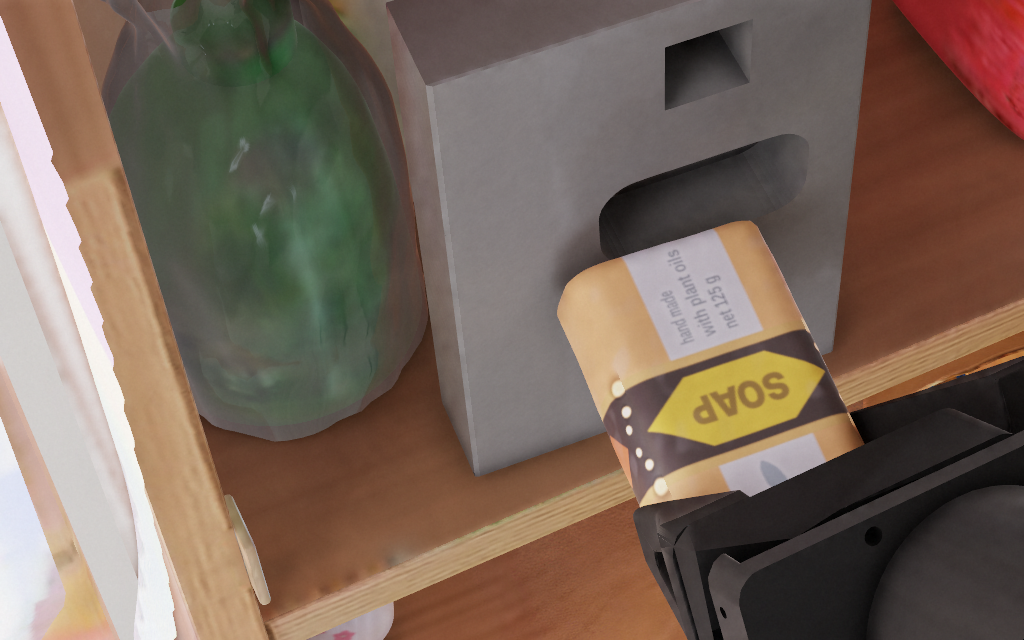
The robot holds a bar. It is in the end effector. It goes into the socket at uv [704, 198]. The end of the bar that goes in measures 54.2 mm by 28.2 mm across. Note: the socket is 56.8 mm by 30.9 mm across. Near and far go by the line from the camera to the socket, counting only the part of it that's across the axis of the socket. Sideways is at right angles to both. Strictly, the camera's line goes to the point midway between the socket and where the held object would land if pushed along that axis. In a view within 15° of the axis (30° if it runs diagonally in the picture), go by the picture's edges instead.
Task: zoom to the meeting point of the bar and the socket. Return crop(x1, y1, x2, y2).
crop(340, 30, 840, 530)
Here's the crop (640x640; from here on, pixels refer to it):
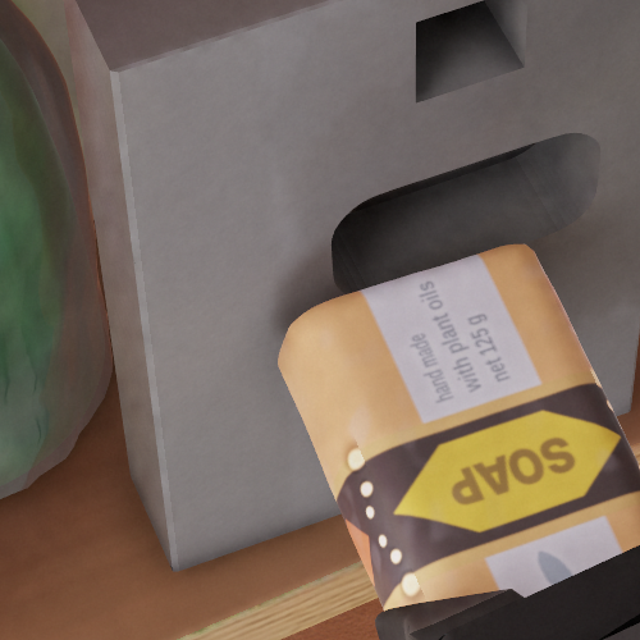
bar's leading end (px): [400, 293]
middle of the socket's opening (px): [466, 215]
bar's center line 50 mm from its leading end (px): [504, 520]
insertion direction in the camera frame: [-0.36, -0.75, 0.56]
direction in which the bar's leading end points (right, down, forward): [-0.38, -0.87, 0.32]
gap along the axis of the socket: 6.5 mm
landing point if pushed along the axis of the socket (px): [387, 269]
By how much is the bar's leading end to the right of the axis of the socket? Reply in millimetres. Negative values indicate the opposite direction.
-18.7
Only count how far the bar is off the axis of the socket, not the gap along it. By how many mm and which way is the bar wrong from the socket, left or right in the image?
18.7 mm left
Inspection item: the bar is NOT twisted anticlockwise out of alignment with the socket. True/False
True
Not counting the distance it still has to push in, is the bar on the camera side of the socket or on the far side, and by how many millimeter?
On the far side, 3.2 mm.
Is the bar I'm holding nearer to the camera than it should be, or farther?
It's farther than it should be.
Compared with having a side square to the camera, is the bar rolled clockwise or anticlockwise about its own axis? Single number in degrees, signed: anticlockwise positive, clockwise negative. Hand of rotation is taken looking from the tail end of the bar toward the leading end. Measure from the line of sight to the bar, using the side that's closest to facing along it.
-20
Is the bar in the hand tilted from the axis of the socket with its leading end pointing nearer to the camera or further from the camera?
nearer
